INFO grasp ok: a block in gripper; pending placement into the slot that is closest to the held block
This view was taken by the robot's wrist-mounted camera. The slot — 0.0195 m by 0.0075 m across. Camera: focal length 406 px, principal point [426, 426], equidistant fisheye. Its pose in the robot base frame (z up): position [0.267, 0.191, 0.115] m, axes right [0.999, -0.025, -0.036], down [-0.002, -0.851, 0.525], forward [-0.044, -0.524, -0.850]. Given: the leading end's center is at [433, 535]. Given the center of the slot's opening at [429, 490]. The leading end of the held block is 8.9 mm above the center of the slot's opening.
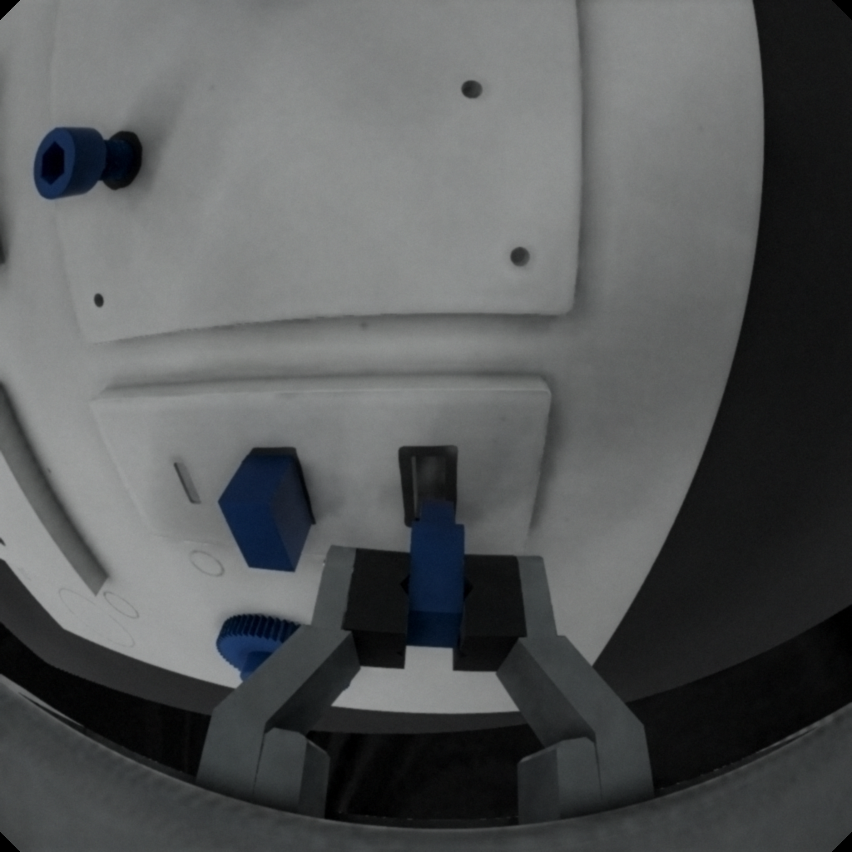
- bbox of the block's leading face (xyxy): [416, 499, 453, 567]
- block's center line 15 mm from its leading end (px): [433, 583]
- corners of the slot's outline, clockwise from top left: [410, 455], [446, 455], [445, 521], [414, 520]
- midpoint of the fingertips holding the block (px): [434, 564]
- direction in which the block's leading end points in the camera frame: [0.02, -0.38, 0.92]
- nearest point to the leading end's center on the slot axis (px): [428, 518]
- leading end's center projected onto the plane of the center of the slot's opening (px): [434, 507]
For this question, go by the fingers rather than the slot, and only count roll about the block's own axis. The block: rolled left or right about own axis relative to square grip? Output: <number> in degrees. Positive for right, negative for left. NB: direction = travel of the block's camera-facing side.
0
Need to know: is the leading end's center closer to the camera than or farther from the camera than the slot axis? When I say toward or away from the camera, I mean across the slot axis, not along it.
farther
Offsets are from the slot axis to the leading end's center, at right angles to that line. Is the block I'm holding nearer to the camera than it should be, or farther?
It's farther than it should be.
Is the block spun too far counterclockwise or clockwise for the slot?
Clockwise
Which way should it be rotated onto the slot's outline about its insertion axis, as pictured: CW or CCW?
CCW
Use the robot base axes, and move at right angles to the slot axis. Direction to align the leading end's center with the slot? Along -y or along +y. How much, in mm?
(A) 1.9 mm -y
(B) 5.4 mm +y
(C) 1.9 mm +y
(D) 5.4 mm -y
B
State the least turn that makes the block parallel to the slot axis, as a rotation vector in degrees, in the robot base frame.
[9, -1, 0]
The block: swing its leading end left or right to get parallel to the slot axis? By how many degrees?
1 deg right
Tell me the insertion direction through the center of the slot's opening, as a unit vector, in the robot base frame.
[0.00, 0.00, -1.00]
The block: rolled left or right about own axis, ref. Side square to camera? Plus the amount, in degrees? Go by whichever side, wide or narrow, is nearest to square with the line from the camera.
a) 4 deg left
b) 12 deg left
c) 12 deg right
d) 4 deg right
d
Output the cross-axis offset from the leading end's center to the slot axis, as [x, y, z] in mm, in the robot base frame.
[-1.2, 5.4, 0.0]
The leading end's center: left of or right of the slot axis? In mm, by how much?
1.4 mm right
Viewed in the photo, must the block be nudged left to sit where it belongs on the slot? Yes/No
Yes
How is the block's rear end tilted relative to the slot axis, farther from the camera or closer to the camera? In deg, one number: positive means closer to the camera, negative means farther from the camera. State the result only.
+9
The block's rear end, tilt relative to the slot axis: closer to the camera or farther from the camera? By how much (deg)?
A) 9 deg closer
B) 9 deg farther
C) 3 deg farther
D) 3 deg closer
A
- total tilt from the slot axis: 9 deg
